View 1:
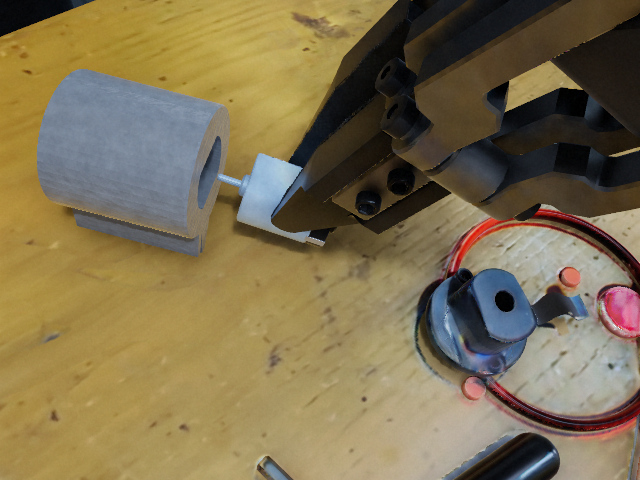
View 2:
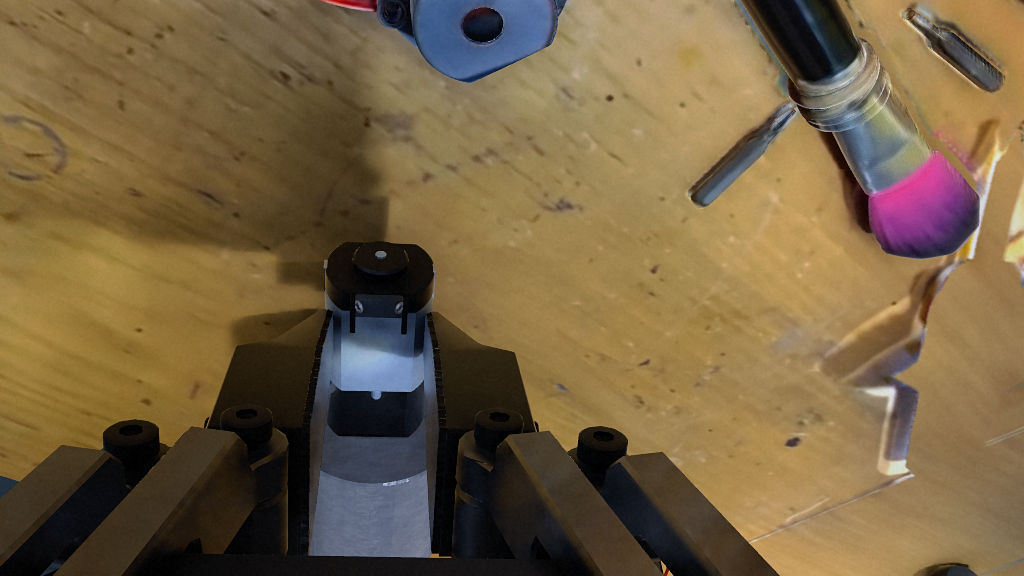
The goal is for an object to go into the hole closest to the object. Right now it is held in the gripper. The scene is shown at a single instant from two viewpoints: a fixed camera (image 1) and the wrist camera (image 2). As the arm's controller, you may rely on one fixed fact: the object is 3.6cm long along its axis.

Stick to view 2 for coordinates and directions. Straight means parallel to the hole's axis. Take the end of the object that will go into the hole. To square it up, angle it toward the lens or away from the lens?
Away from the lens
